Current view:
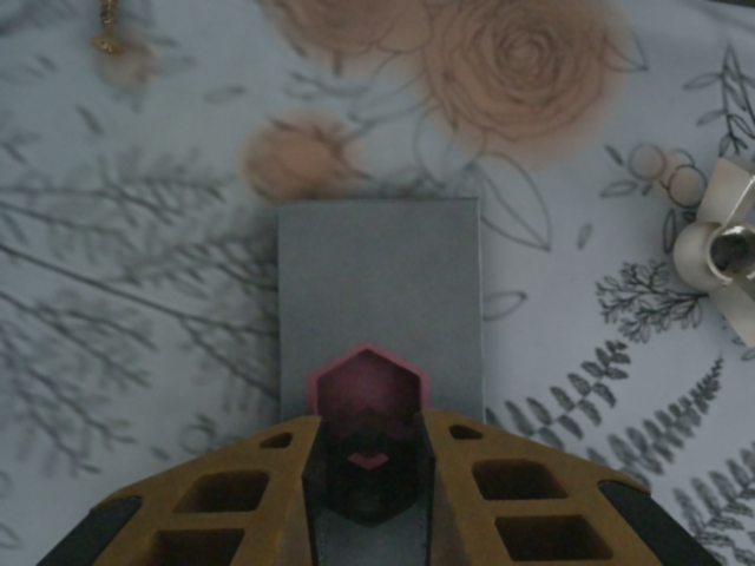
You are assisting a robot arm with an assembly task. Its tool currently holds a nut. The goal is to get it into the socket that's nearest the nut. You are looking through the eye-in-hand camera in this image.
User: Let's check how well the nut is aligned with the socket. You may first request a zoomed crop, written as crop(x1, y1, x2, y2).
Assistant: crop(220, 226, 560, 566)
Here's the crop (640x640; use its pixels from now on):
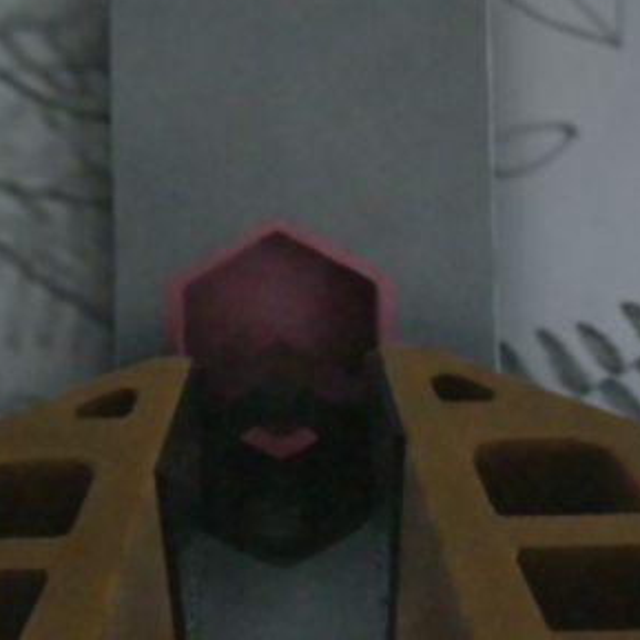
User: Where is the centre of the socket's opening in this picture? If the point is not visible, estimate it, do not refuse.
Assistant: x=279, y=344
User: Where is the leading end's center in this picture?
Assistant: x=281, y=426
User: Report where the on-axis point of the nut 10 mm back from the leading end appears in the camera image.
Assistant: x=280, y=474
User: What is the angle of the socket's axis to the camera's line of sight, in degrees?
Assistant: 14 degrees
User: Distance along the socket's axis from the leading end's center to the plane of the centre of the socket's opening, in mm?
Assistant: Hard to tell when looking along the axis: about 0 to 5 mm. A side view would help.
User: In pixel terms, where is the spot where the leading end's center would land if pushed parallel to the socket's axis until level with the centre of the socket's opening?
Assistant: x=281, y=422
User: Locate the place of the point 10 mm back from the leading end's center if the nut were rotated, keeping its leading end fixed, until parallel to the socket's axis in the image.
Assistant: x=280, y=461
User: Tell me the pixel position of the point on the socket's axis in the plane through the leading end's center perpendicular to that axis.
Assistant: x=279, y=347
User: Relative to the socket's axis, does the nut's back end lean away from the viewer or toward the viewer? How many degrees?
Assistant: away, 7 degrees
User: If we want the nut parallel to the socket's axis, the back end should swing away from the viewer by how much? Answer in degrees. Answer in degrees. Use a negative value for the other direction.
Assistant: -7
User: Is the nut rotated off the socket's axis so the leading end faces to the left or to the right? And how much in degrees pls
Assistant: left, 1 degree
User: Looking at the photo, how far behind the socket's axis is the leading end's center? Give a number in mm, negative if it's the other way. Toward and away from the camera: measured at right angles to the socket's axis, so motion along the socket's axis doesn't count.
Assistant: 8.3
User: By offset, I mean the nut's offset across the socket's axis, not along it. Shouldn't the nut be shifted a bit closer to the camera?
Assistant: Yes
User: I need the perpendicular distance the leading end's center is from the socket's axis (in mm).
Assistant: 8.4 mm
